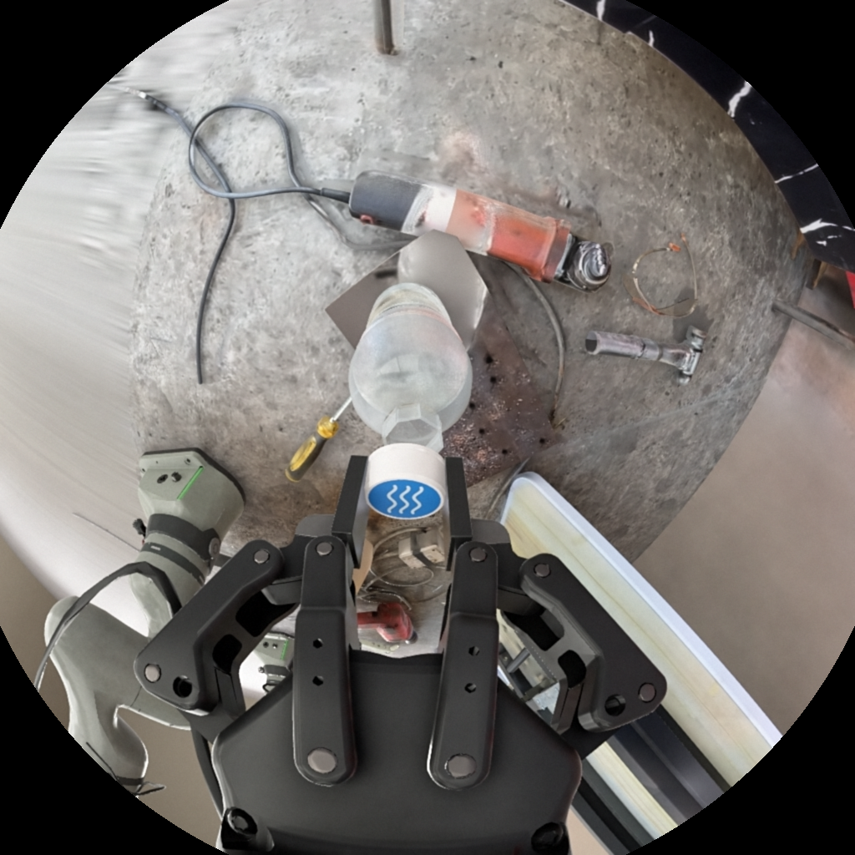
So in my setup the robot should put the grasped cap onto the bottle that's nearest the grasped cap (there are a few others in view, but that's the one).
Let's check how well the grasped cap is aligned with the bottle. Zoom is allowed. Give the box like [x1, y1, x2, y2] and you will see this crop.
[340, 360, 500, 520]
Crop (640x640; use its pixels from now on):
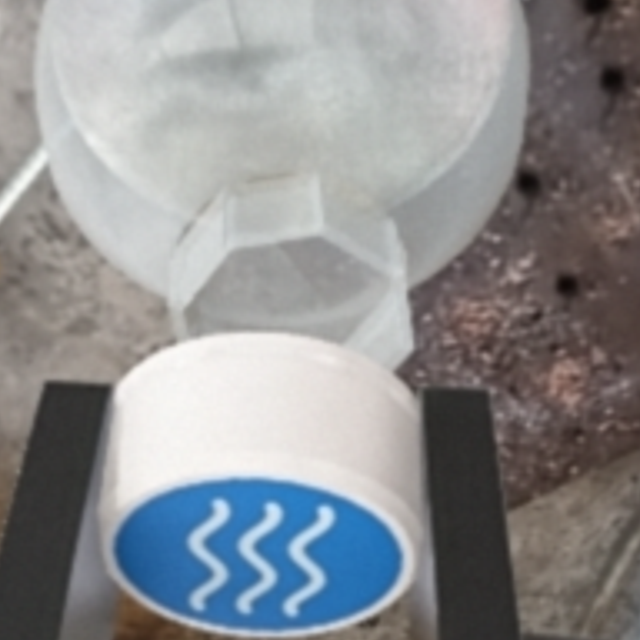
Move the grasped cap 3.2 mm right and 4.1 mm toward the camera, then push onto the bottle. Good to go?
No. Swing the grasped cap's back end 4 degrees right and 11 degrees toward the camera, pivoting on its leading end. Then make that move, and push it straight on.
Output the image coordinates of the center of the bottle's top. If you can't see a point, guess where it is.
(292, 328)
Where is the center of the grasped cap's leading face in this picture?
(266, 441)
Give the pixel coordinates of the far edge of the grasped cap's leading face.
(274, 531)
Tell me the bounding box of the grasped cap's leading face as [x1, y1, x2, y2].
[106, 333, 427, 530]
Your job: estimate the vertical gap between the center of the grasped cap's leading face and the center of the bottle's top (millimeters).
13.0 mm
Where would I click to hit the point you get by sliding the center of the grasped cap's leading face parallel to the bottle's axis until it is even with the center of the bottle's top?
(263, 360)
